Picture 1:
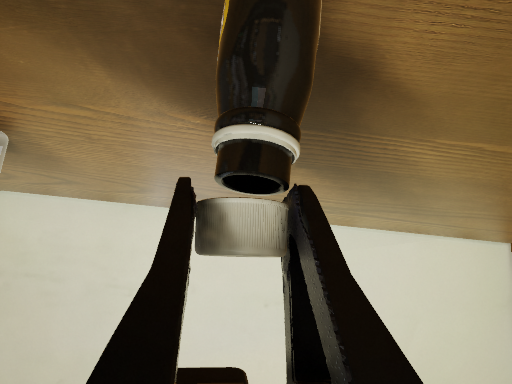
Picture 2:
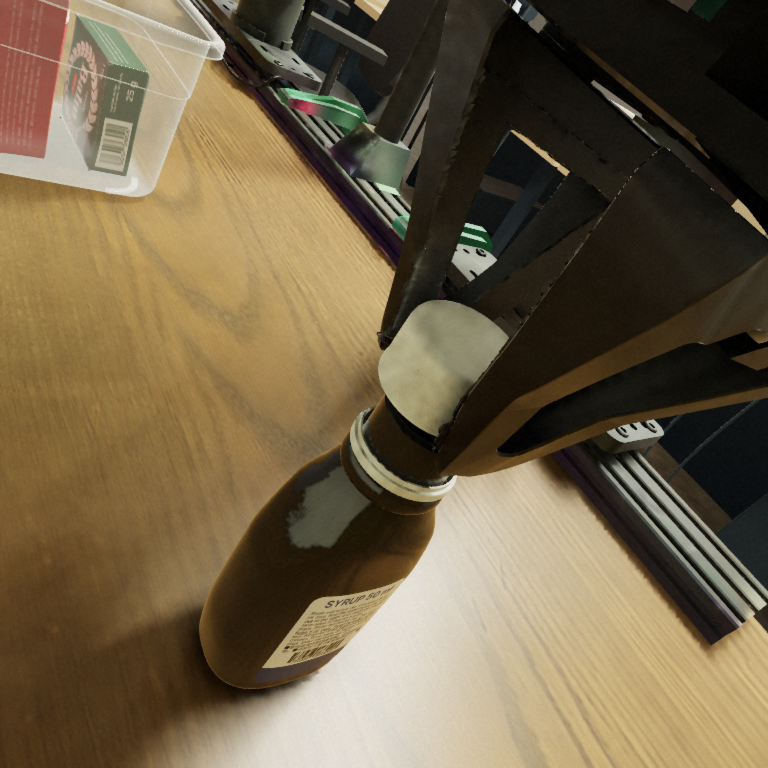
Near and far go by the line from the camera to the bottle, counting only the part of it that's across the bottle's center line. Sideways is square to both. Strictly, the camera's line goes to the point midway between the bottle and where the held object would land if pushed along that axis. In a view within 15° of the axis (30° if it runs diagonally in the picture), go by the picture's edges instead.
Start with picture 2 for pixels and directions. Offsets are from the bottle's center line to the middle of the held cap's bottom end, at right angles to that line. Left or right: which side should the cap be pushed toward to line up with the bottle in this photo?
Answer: right

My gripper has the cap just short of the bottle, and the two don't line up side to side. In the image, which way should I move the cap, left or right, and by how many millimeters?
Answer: Right, 2.8 mm

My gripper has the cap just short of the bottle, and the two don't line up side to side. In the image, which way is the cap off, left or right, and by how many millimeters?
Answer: Left, 2.8 mm

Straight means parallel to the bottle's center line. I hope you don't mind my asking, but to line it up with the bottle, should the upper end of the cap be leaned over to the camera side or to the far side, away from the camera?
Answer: Far side
